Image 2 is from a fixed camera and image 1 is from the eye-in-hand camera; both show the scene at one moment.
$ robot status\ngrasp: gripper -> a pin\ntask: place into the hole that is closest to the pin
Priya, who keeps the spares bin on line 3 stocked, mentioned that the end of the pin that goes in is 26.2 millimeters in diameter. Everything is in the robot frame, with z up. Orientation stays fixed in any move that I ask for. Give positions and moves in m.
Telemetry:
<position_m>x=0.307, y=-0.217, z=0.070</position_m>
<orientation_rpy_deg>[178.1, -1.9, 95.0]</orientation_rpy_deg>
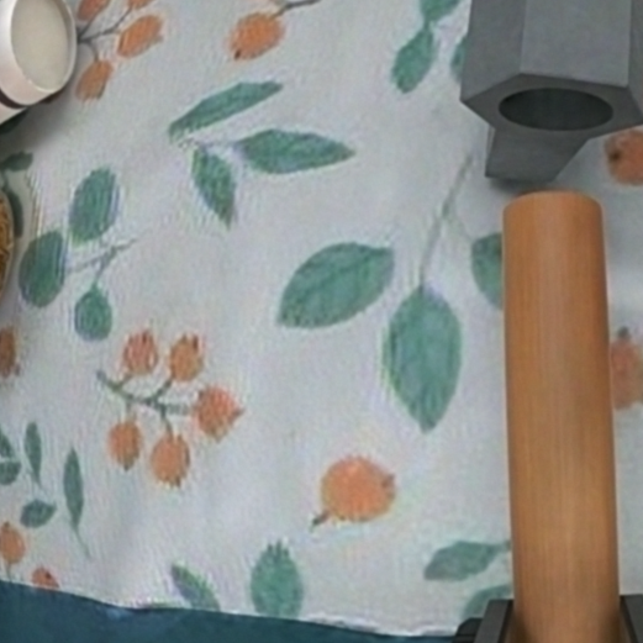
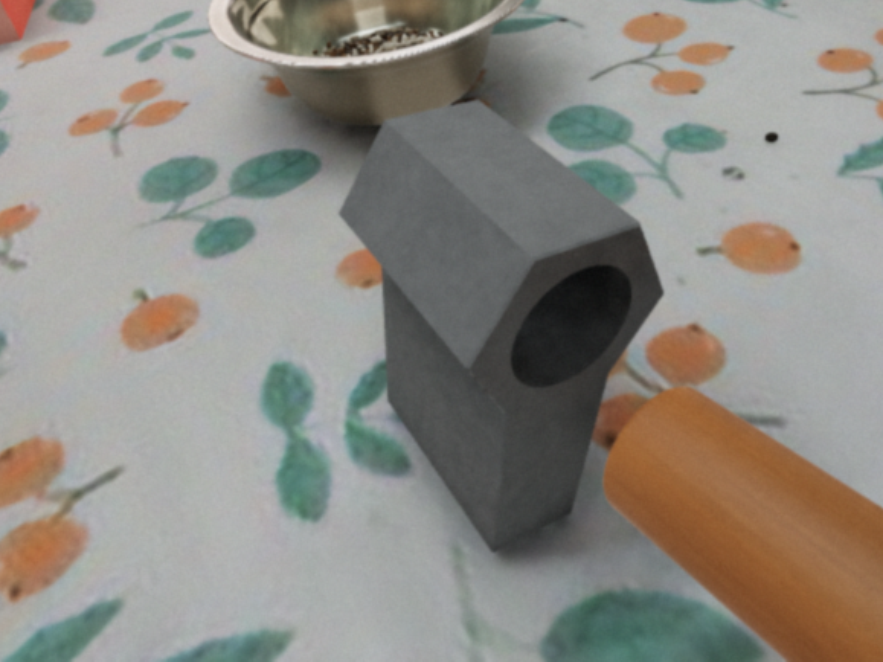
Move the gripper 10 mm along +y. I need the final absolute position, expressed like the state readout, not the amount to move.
x=0.307, y=-0.207, z=0.070
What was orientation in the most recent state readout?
[178.1, -1.9, 95.0]
